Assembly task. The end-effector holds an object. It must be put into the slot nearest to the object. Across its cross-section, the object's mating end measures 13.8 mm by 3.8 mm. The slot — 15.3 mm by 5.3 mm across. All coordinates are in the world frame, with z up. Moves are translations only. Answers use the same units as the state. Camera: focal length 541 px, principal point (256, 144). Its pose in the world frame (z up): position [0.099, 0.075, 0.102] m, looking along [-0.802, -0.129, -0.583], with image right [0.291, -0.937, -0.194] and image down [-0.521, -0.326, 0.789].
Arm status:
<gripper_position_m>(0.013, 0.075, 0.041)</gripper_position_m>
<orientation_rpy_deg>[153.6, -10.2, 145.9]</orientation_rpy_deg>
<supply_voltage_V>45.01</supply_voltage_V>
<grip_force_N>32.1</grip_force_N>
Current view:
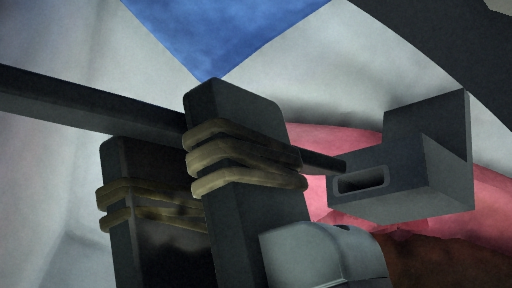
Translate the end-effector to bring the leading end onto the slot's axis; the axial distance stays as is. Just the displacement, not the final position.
(0.000, 0.000, 0.000)

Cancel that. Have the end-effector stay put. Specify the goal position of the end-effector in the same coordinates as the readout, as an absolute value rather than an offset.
(0.013, 0.075, 0.041)
